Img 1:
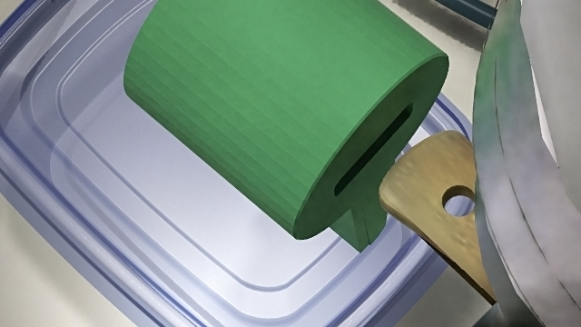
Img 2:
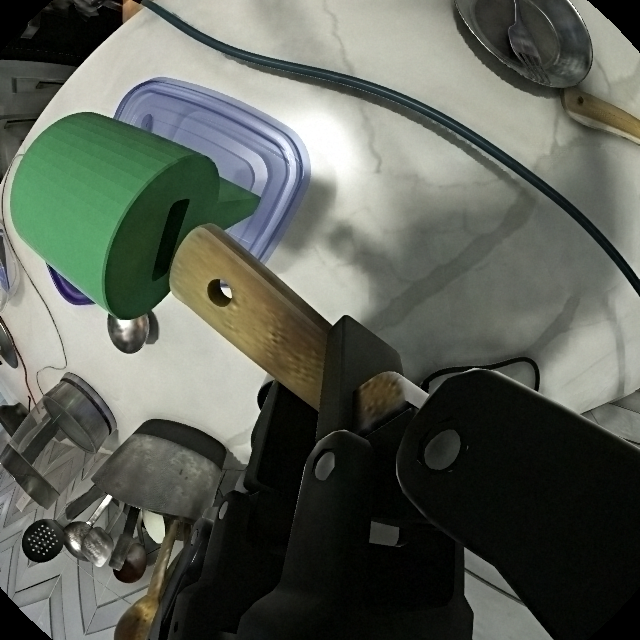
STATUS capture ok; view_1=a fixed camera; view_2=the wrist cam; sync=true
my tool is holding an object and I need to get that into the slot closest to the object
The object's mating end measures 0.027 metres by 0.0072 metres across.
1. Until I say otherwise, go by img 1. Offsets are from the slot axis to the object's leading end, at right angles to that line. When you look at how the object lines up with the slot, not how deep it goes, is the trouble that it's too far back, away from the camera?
No
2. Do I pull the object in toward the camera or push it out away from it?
Push it out away from the camera, 4.9 mm.
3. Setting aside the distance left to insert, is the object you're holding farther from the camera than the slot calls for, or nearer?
Nearer
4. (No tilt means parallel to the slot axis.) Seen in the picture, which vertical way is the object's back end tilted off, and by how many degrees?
Down, 5°
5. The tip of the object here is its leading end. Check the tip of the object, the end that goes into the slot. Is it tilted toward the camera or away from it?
Away from it
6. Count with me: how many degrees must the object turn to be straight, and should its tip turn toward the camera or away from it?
8 degrees, toward the camera.
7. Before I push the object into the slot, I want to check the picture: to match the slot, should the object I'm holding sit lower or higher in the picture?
lower
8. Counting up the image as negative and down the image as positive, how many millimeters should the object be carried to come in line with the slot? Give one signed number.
+3.9 mm
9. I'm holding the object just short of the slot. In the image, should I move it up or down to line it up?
down
